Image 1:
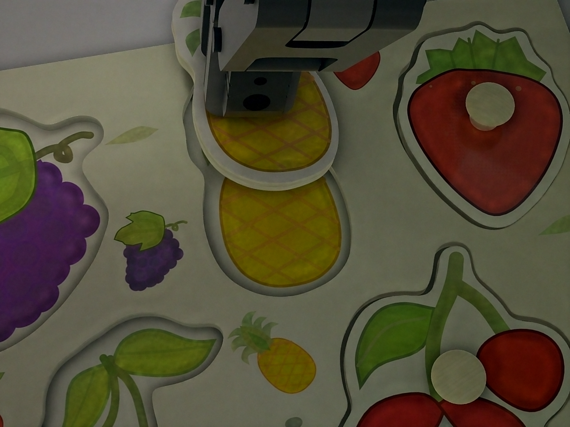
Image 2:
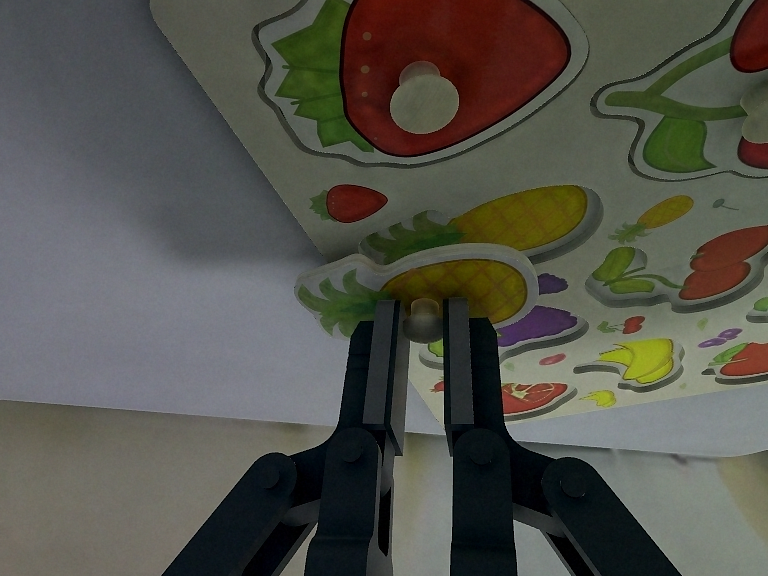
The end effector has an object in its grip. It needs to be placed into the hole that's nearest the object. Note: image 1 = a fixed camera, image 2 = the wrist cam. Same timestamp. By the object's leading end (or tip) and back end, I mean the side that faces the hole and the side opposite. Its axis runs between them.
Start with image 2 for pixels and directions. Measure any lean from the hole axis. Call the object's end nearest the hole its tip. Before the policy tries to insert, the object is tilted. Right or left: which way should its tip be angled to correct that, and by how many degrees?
Left, 7 degrees

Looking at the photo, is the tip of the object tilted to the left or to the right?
To the right.

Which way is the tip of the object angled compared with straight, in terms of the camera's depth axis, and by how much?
Away from the camera, 8°

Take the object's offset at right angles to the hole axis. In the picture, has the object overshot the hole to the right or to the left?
It has overshot to the left.

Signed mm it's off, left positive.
21 mm
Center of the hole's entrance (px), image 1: (266, 174)
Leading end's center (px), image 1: (257, 83)
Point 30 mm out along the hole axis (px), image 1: (268, 119)
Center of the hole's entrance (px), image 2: (480, 242)
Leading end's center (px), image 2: (416, 291)
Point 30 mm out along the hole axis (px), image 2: (499, 333)
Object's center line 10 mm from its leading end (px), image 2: (414, 319)
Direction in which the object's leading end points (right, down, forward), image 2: [0.07, -0.79, 0.61]
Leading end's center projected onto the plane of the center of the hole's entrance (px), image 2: (411, 254)
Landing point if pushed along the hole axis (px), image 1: (256, 107)

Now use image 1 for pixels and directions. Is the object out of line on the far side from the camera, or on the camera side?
On the far side from the camera, 20 mm.

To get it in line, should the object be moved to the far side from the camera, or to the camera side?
To the camera side, 20 mm.

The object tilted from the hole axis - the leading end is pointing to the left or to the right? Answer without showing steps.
Left

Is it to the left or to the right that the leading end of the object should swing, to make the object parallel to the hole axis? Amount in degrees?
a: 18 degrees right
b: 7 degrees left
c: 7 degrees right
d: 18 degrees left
c
